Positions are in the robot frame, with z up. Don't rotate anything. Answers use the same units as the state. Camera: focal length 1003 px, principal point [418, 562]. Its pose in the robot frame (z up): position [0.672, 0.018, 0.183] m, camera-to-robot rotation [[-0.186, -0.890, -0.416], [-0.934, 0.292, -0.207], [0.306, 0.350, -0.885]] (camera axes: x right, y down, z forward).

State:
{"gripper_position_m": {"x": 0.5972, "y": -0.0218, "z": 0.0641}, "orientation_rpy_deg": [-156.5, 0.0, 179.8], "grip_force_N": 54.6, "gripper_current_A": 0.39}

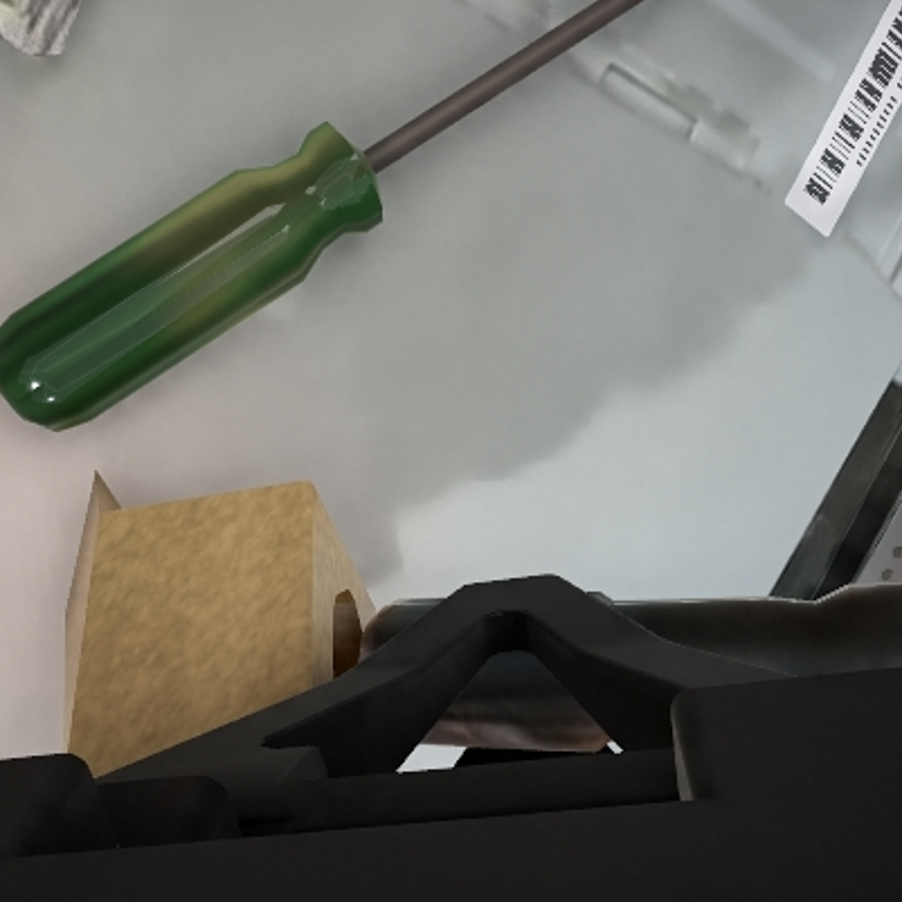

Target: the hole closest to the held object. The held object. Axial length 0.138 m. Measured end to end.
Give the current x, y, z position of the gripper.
{"x": 0.5972, "y": -0.0218, "z": 0.0641}
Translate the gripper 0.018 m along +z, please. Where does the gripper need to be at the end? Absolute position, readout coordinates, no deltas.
{"x": 0.5972, "y": -0.0218, "z": 0.0821}
